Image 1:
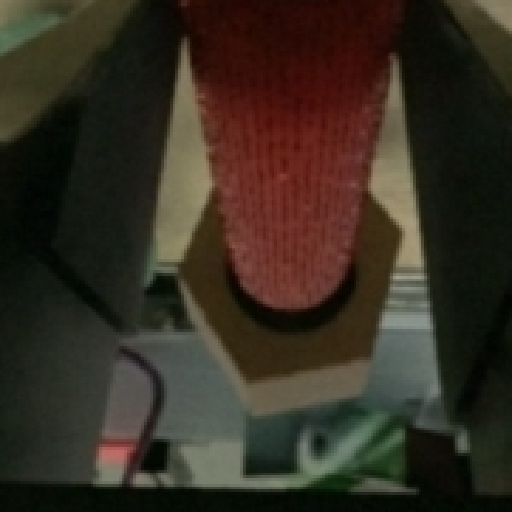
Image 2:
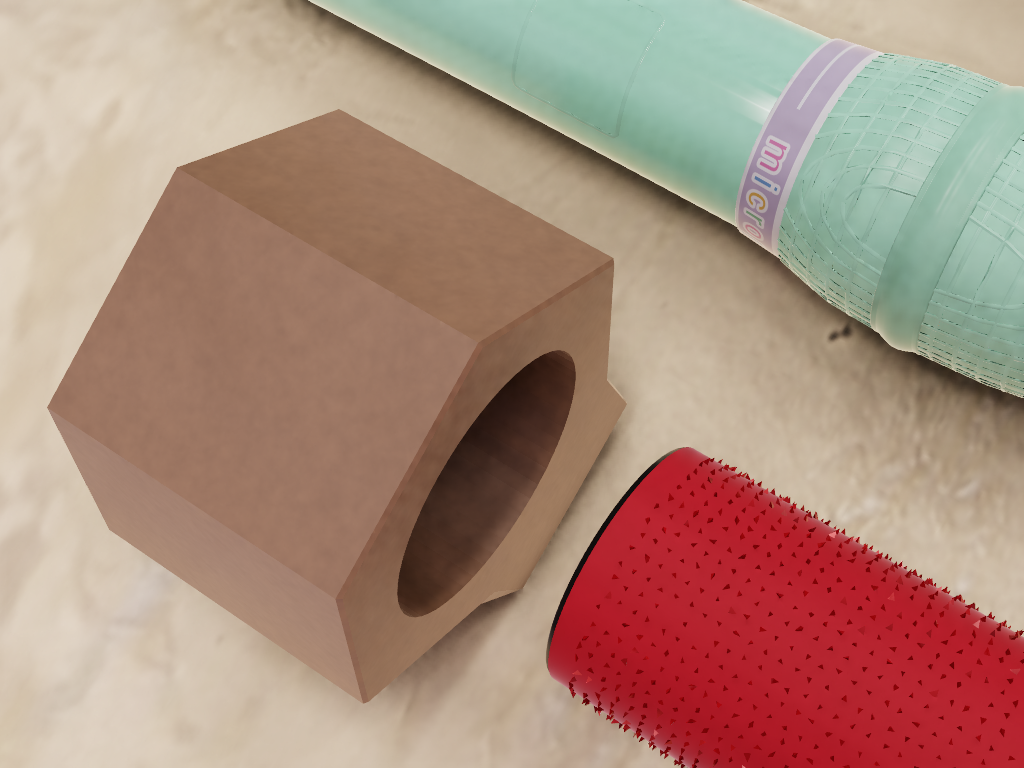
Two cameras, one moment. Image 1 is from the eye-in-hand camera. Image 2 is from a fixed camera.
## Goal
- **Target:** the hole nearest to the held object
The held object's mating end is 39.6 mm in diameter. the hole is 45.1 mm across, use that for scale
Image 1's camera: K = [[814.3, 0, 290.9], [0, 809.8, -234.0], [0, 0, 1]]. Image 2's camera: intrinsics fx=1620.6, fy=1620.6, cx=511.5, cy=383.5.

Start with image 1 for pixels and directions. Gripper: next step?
Tilt the held object's back end 3° to the far side, pivoting on its leading end. Move the held object 3.0 mm to the far side. Then push it straight in.
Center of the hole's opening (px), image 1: [291, 251]
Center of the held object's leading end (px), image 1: [290, 238]
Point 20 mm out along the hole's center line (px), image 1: [291, 230]
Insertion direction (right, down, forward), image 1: [0.00, 0.73, 0.68]
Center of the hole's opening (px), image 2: [490, 485]
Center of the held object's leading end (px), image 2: [620, 560]
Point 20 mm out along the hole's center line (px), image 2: [604, 554]
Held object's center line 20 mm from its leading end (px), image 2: [741, 635]
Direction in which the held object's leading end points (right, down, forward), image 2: [-0.81, -0.47, 0.36]
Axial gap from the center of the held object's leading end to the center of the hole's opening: 23.1 mm
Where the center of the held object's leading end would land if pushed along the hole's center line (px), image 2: [486, 479]
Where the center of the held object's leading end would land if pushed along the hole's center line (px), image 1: [290, 261]
